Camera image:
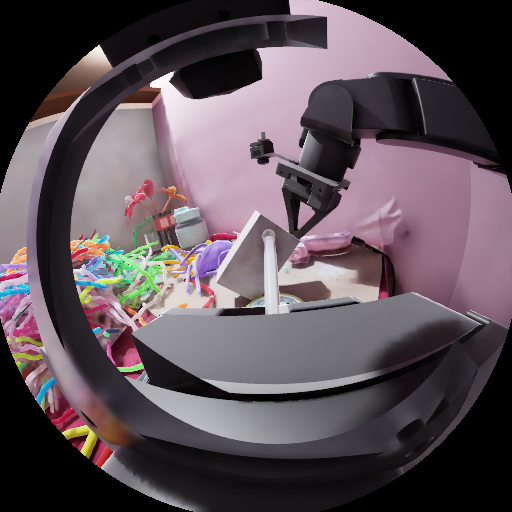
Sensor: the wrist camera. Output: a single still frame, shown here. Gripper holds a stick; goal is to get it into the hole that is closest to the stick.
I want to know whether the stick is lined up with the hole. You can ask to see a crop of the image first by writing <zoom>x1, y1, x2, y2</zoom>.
<zoom>220, 190, 320, 290</zoom>
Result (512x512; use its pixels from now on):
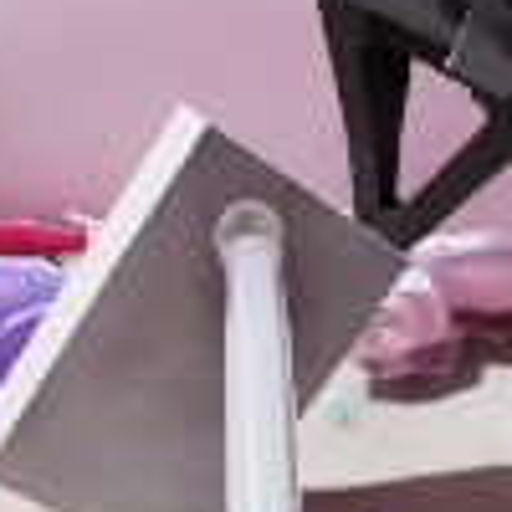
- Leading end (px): (252, 257)
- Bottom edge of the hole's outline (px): (247, 264)
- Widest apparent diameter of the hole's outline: 67 px
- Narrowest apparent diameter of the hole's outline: 63 px
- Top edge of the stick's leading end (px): (254, 235)
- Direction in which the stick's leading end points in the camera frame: [0.02, -0.71, 0.70]
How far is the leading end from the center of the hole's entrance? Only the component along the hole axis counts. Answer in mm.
Unclear at this size: probably 0 to 7 mm. A closer look would help.
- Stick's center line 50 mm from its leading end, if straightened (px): (339, 361)
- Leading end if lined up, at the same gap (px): (251, 236)
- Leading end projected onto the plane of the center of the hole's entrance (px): (249, 253)
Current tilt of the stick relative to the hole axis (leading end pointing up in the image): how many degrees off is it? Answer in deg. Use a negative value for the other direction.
+25.1
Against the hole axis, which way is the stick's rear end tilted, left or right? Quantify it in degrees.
Left, 8.8°
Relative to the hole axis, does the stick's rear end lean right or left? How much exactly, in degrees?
Left, 8.8°
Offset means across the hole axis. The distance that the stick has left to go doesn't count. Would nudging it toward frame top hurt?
No
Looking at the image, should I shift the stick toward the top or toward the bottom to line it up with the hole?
Shift it toward the top of the image.
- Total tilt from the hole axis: 26.8°
